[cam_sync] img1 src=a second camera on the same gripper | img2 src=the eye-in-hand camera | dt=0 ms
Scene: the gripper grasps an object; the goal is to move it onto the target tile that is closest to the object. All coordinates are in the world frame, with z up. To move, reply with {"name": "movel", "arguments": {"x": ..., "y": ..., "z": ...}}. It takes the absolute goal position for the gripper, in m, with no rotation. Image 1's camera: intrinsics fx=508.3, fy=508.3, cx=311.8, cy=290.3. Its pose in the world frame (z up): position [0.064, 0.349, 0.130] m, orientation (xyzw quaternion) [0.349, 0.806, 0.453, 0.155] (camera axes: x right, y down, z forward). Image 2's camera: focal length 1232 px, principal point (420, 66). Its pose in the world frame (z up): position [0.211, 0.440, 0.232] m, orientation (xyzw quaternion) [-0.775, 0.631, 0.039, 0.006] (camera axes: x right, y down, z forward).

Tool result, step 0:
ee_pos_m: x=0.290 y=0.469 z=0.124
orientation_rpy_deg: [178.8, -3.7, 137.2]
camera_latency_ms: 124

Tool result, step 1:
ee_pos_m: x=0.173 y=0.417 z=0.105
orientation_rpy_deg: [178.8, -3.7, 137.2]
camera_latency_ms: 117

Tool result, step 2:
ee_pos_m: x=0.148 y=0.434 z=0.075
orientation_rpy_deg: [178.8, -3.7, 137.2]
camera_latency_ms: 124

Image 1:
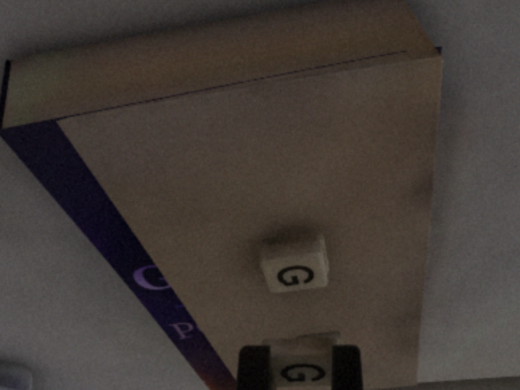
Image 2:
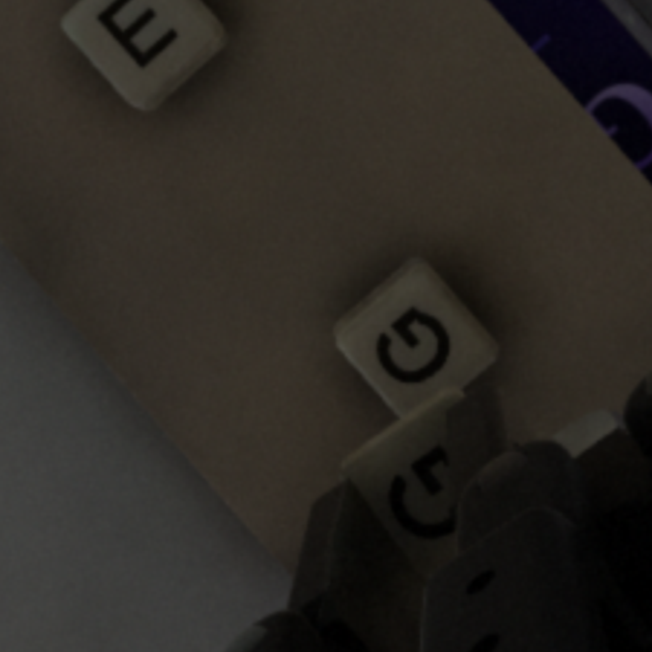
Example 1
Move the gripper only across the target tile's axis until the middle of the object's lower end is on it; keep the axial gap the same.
{"name": "movel", "arguments": {"x": 0.155, "y": 0.441, "z": 0.075}}
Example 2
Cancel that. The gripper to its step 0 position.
{"name": "movel", "arguments": {"x": 0.290, "y": 0.469, "z": 0.124}}
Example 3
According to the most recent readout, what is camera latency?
124 ms
